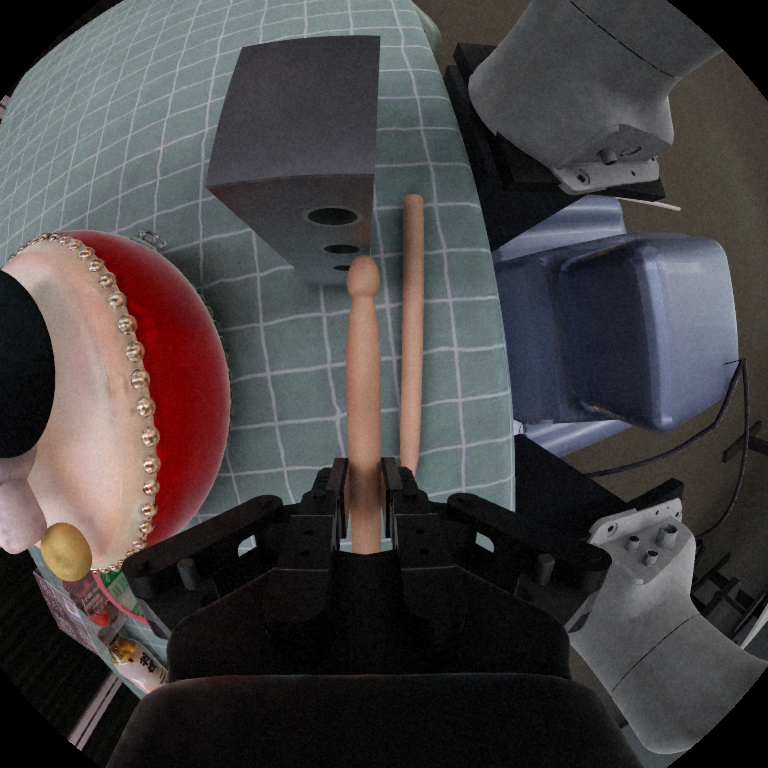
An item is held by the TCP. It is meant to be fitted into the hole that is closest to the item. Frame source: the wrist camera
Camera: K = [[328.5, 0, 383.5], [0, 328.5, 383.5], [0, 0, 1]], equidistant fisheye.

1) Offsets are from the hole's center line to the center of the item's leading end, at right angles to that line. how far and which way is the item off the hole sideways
9.5 mm right

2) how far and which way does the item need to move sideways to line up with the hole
9.5 mm left

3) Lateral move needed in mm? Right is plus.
-9.5 mm
